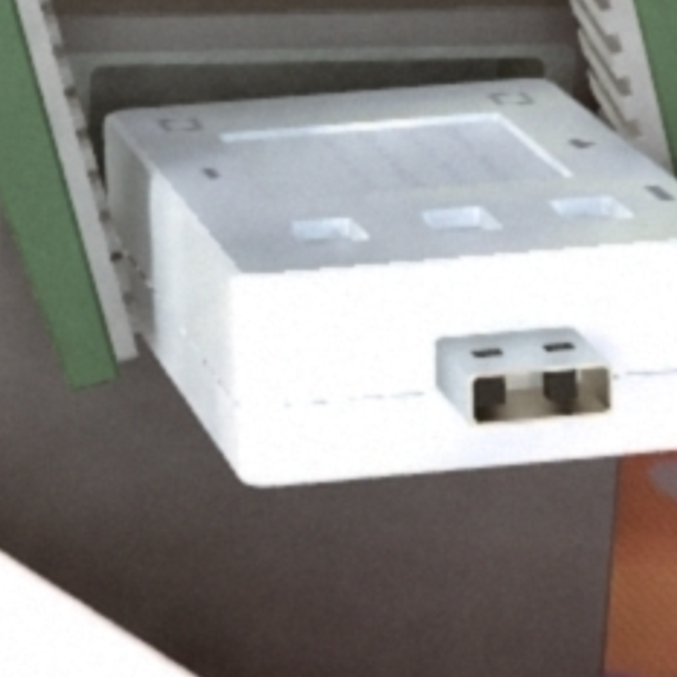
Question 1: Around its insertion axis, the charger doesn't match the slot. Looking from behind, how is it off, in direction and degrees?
Counter-clockwise by 4°
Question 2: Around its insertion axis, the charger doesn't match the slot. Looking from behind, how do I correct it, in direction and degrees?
Clockwise by 4°
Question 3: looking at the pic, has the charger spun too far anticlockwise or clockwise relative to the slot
anticlockwise
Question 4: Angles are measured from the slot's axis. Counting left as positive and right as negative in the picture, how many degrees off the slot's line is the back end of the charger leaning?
2°
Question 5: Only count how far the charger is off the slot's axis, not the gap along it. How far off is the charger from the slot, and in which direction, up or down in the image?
2 mm down
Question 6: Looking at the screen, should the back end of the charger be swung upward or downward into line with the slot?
downward
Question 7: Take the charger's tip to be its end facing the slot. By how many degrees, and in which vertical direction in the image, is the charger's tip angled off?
7° down
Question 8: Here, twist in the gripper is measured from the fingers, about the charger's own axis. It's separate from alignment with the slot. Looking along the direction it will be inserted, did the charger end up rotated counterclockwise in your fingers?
No
